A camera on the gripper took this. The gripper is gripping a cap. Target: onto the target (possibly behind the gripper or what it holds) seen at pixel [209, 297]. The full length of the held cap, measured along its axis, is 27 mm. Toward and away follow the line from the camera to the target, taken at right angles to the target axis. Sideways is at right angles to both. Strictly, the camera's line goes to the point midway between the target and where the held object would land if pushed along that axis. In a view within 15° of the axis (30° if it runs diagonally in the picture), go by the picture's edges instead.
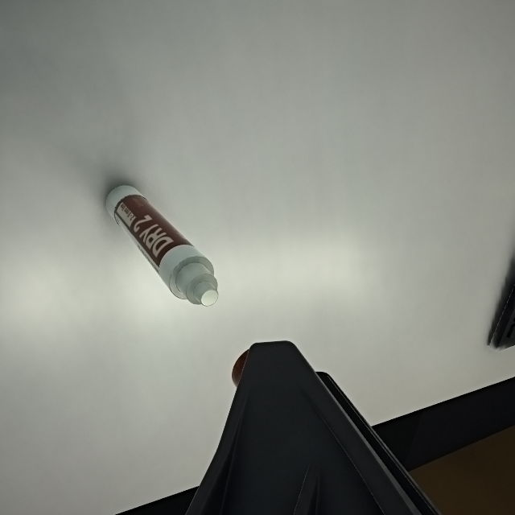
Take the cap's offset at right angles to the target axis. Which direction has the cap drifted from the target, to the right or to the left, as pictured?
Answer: It has drifted to the left.

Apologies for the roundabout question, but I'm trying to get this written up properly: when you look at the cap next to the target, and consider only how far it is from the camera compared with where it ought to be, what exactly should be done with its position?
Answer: Move it closer to the camera

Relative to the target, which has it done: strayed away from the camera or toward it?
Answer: away
